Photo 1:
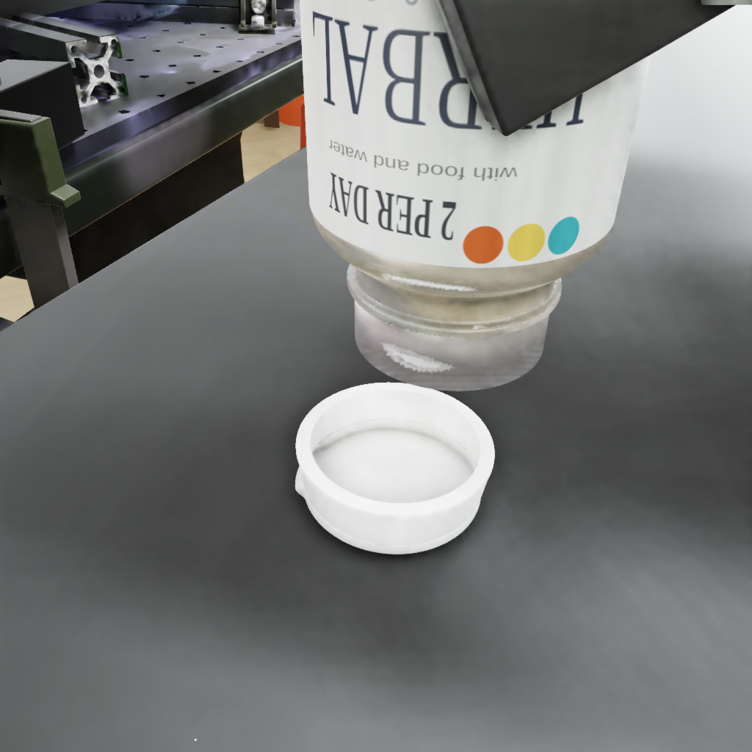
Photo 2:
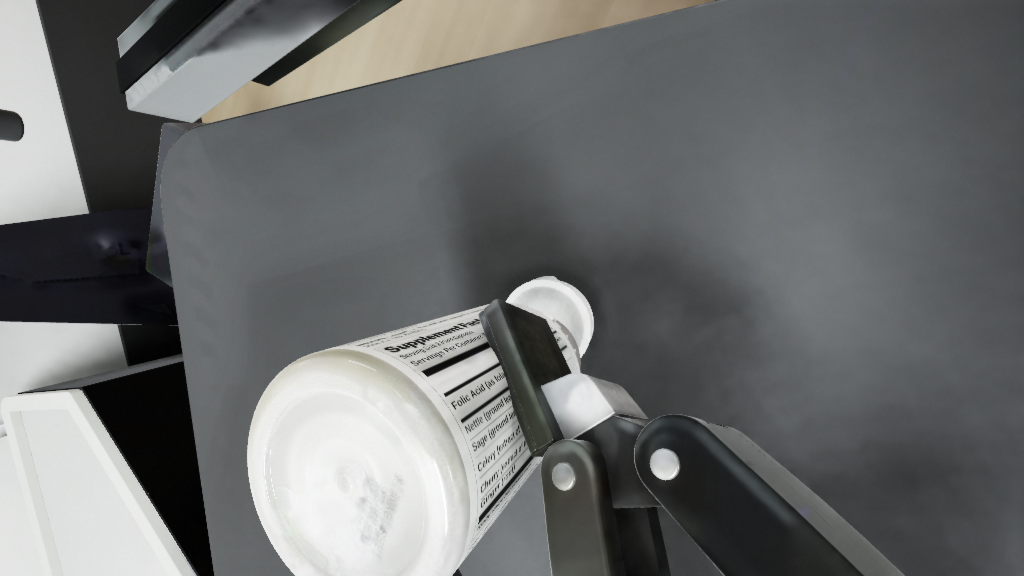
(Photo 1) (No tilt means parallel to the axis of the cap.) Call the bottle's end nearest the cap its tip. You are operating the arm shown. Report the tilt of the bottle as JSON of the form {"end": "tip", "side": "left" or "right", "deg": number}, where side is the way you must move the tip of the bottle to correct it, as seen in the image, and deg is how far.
{"end": "tip", "side": "left", "deg": 1.7}
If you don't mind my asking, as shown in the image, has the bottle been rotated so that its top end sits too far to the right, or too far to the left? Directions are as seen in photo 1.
Its top end sits 1.7° too far to the left.
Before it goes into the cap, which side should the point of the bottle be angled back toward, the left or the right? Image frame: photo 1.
It should be angled back toward the left.
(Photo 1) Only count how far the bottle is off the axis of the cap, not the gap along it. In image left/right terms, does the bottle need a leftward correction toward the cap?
Yes
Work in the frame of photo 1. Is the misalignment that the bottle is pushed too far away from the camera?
Yes
